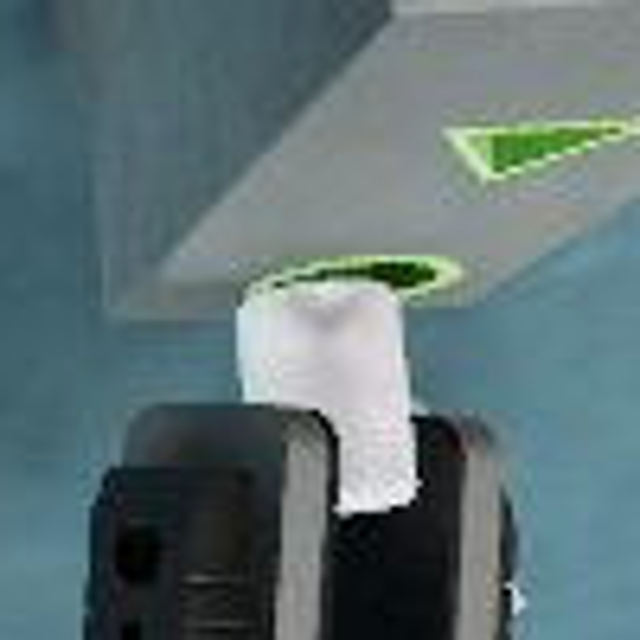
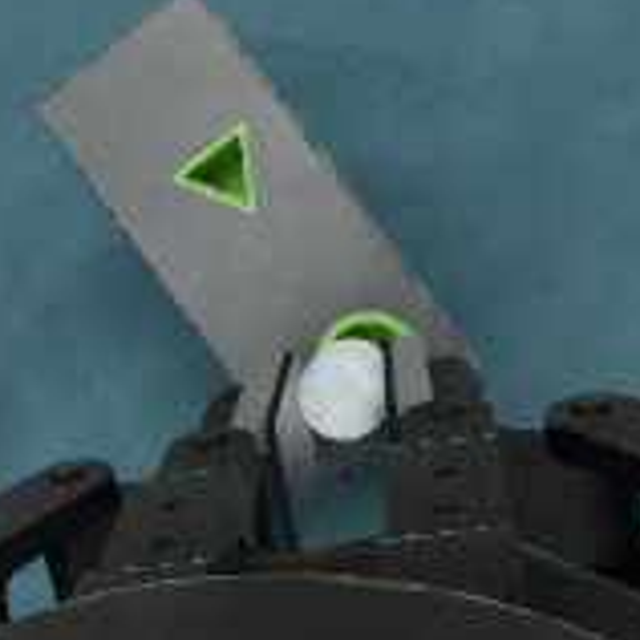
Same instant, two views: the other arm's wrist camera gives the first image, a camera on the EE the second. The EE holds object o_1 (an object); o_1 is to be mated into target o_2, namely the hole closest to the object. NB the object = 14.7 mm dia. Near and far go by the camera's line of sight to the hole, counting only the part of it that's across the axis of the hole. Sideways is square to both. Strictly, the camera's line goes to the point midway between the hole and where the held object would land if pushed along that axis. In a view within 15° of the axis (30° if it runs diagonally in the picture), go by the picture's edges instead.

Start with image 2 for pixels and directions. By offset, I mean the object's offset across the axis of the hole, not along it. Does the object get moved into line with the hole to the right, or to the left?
right
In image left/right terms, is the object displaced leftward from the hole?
Yes
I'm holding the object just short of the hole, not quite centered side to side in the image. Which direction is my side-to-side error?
Leftward.
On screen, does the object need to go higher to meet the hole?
Yes
